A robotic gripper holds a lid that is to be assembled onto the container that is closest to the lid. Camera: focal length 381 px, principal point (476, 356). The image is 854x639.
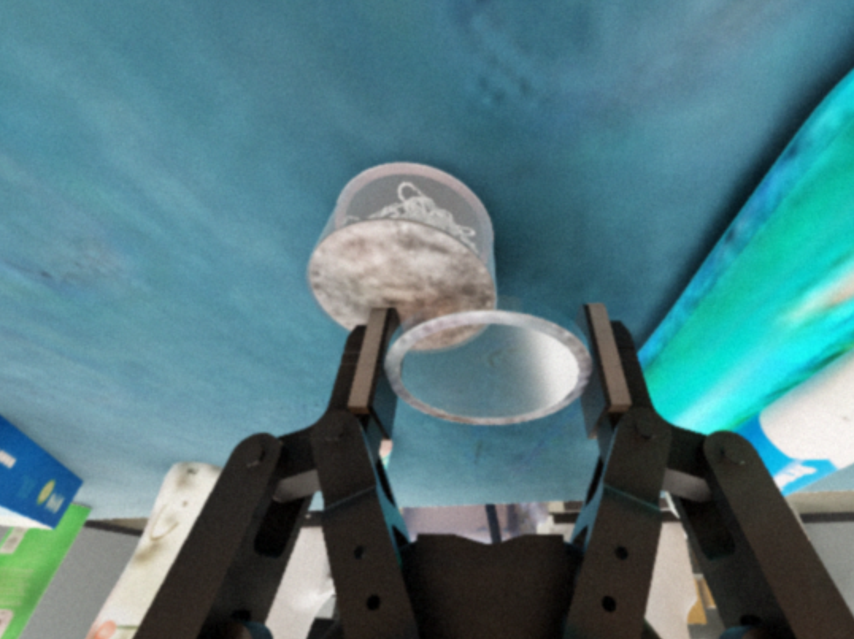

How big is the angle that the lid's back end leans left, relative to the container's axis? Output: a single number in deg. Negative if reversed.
0

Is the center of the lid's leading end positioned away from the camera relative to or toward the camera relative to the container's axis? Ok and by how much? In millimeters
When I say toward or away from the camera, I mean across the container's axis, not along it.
away, 6.1 mm

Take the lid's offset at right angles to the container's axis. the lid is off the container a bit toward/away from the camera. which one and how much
away, 6.1 mm

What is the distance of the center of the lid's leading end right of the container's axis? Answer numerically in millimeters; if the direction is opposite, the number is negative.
27.6

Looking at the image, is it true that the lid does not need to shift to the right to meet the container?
Yes

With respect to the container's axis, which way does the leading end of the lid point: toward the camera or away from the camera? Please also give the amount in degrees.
away, 1°
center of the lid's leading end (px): (487, 364)
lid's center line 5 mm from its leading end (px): (487, 378)
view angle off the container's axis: 48°
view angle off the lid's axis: 56°
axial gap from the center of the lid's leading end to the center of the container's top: 18.3 mm
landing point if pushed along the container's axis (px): (488, 318)
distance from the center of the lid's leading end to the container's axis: 28.2 mm
